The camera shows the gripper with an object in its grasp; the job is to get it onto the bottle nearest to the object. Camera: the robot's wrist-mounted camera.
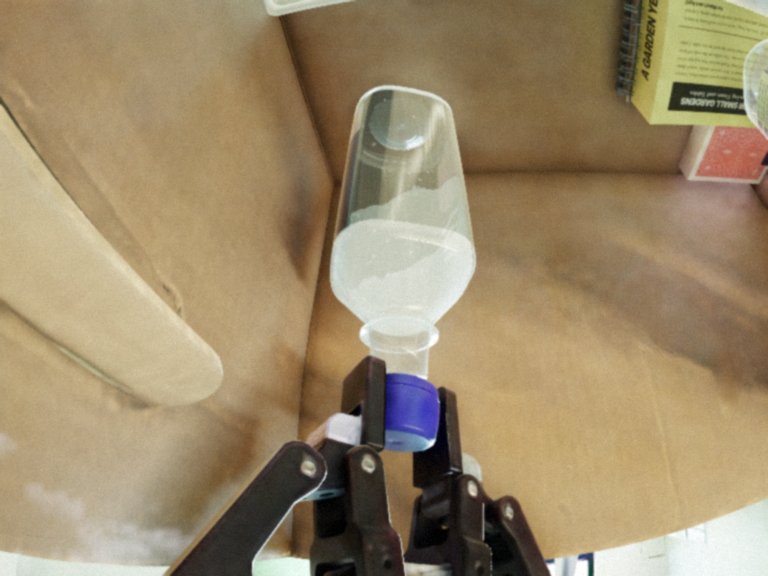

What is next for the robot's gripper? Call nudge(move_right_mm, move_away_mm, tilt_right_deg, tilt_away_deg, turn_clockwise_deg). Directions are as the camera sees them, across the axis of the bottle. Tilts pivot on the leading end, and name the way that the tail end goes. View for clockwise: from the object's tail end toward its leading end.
nudge(-1.5, 0.8, 6, 8, 0)
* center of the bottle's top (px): (398, 377)
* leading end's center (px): (402, 389)
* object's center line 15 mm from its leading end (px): (397, 424)
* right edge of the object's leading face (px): (438, 393)
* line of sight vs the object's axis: 64.0 degrees
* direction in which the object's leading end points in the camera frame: [0.14, -0.75, 0.65]
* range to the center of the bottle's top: 15.6 cm
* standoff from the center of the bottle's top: 5.2 mm
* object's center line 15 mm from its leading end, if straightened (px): (401, 426)
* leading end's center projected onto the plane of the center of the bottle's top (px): (402, 377)
